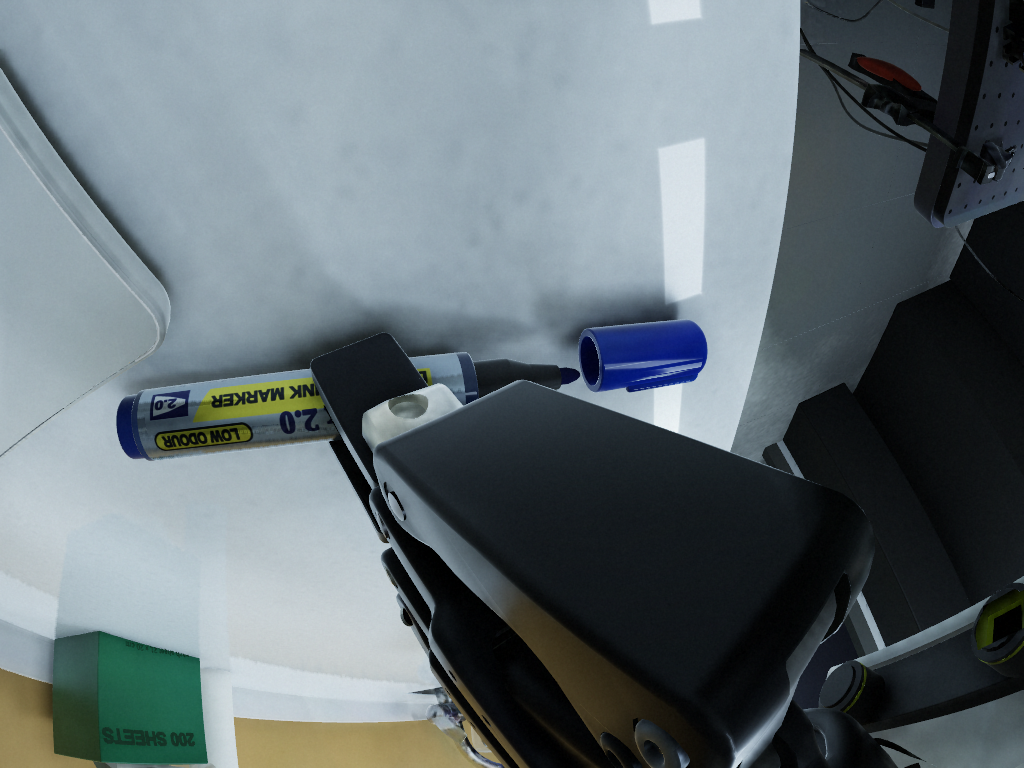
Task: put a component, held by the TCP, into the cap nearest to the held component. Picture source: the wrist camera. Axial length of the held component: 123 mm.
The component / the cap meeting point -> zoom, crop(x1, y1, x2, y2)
crop(480, 280, 640, 440)
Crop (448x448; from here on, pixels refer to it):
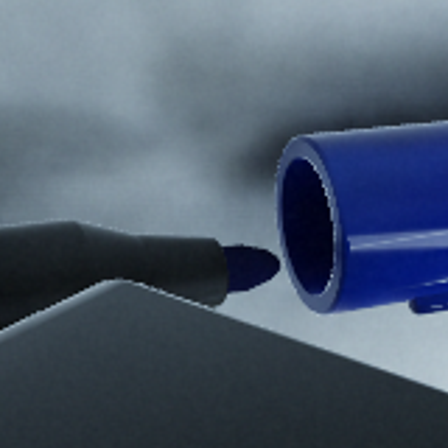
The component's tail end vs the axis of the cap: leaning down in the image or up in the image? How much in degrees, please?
Up, 1°
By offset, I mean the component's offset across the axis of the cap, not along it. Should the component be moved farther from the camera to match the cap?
No
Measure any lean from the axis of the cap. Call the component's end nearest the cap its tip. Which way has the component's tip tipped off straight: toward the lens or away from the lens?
Away from the lens, by 5°.
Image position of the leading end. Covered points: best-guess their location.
[279, 263]
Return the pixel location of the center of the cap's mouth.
[307, 226]
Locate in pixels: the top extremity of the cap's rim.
[297, 157]
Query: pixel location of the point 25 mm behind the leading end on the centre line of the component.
[35, 292]
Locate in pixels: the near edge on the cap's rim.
[333, 221]
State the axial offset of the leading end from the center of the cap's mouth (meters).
0.003 m
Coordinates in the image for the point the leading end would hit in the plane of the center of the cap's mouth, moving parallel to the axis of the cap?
[304, 260]
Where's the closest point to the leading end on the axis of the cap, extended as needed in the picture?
[281, 229]
